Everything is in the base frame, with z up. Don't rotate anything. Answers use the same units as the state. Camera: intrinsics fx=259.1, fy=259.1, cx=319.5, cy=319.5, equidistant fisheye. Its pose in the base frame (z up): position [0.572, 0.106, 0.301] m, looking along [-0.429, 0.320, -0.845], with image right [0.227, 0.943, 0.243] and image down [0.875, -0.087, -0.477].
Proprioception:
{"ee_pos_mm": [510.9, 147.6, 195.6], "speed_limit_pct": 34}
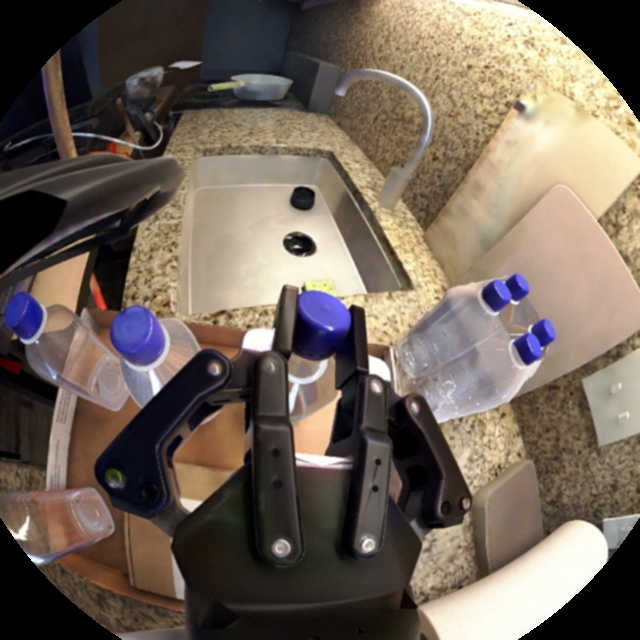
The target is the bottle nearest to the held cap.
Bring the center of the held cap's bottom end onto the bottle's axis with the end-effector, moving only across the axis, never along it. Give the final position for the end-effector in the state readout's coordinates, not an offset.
[511.1, 148.1, 195.6]
